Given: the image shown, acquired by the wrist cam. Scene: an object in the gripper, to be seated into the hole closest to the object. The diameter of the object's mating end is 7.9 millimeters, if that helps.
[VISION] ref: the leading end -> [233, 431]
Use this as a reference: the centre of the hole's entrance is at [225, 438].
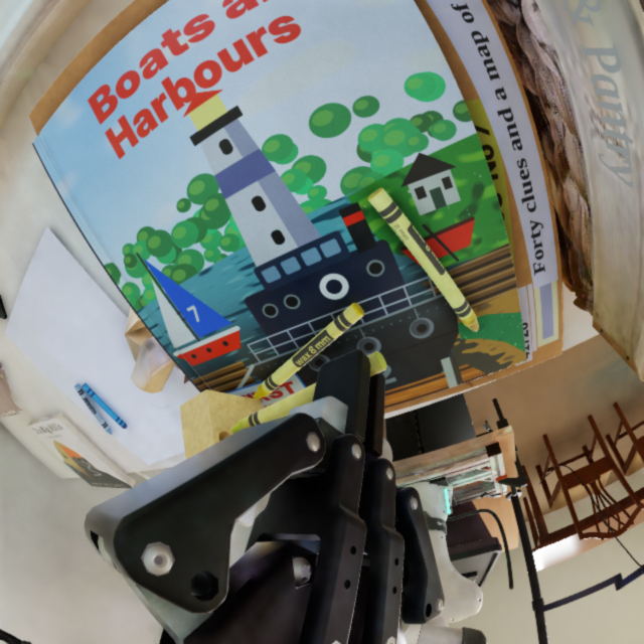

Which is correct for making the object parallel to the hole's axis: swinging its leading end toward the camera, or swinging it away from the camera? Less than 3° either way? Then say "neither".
neither
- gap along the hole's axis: 6.9 mm
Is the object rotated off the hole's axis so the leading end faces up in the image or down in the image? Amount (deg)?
up, 1°
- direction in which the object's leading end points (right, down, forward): [-0.78, 0.48, 0.41]
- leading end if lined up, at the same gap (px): [233, 435]
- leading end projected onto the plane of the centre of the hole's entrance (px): [225, 434]
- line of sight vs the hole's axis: 42°
